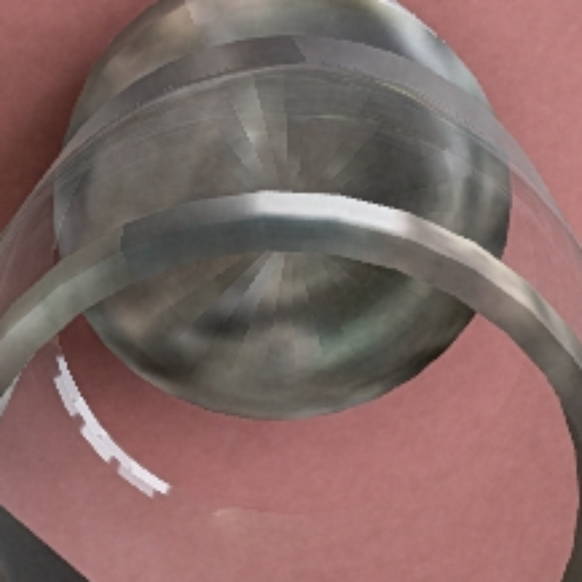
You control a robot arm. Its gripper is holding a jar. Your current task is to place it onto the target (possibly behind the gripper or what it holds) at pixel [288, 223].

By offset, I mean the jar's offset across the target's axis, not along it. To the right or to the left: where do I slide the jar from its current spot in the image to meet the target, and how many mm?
To the right, 1.9 mm
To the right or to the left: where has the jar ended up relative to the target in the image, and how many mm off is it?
To the left, 1.9 mm
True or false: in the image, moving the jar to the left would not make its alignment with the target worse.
False
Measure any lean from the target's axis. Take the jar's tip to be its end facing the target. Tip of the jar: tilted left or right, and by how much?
Right by 6°
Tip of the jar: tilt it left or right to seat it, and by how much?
Left by 6°
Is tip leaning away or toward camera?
away
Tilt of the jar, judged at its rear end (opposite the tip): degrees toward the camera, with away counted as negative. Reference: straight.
2°
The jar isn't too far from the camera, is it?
Yes, it is.
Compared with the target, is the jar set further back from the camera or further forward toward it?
Further back
